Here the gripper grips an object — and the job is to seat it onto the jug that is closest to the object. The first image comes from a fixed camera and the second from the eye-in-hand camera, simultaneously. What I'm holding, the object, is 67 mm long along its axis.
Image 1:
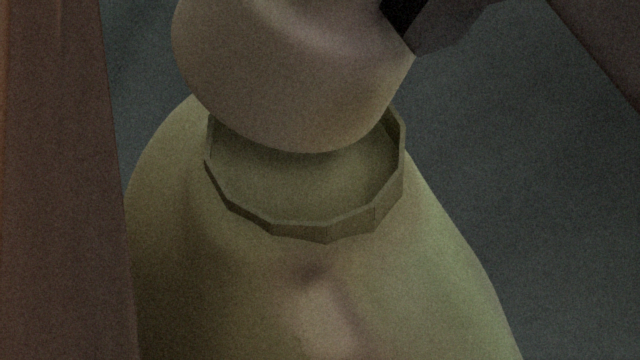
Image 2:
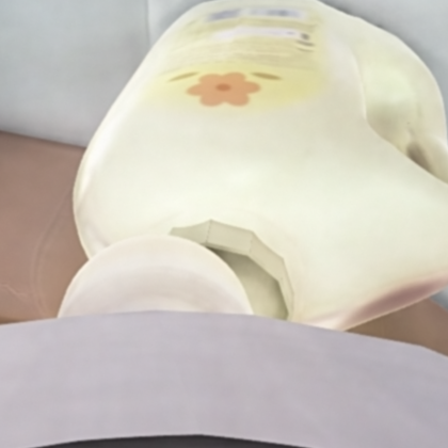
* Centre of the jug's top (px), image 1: [305, 141]
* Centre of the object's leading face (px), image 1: [278, 61]
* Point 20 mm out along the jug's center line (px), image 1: [305, 94]
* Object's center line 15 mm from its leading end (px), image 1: [300, 24]
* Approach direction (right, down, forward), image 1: [0.00, 0.56, 0.83]
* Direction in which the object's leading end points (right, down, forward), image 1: [-0.37, 0.57, 0.74]
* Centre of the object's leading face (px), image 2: [155, 327]
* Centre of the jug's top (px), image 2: [211, 312]
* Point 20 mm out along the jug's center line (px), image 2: [203, 351]
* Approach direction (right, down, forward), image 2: [0.18, -0.57, 0.80]
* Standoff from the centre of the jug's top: 14.5 mm
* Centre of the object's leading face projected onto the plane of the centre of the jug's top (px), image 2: [163, 300]
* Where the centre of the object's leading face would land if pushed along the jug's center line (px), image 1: [279, 95]
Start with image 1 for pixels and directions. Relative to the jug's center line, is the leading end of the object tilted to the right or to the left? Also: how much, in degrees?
Left, 22°
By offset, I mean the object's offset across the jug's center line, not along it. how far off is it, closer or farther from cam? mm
farther, 14.3 mm
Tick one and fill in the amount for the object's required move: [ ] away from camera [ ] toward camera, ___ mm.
Toward camera, 14.3 mm
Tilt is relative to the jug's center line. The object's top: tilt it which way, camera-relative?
Toward the camera.
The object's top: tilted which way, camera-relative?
Away from the camera.
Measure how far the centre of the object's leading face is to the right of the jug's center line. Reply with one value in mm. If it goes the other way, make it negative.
-6.4
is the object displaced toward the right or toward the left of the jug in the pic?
toward the left
